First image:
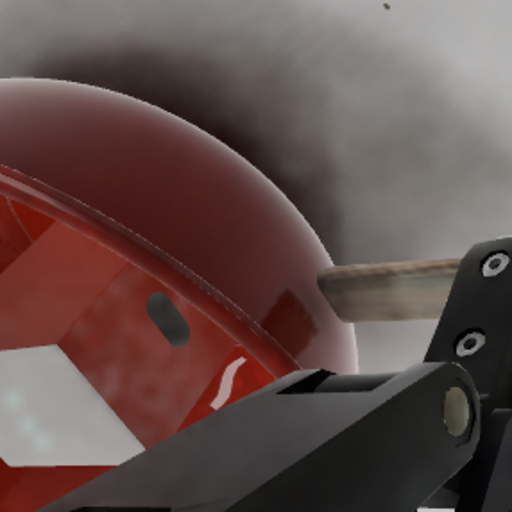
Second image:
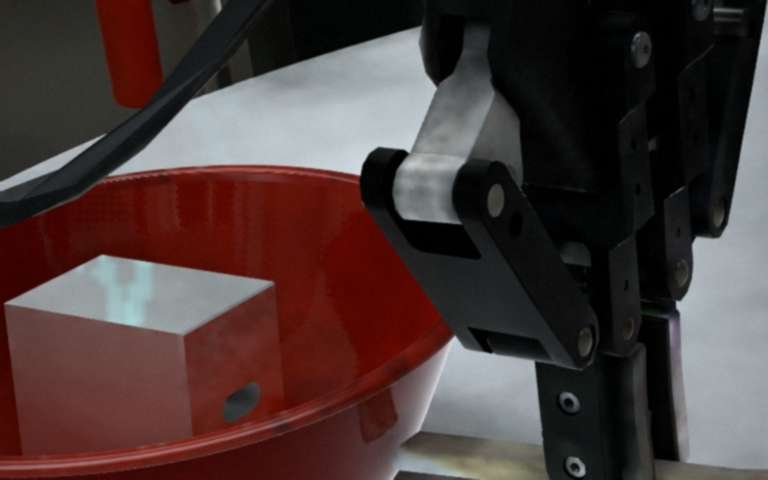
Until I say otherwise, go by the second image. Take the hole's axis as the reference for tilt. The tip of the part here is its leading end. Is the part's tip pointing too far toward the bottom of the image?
Yes

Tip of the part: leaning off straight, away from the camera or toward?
Away

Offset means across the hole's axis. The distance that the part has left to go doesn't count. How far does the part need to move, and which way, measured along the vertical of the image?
3.5 mm toward the top

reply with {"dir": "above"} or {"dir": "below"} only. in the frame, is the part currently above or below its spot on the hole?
{"dir": "below"}
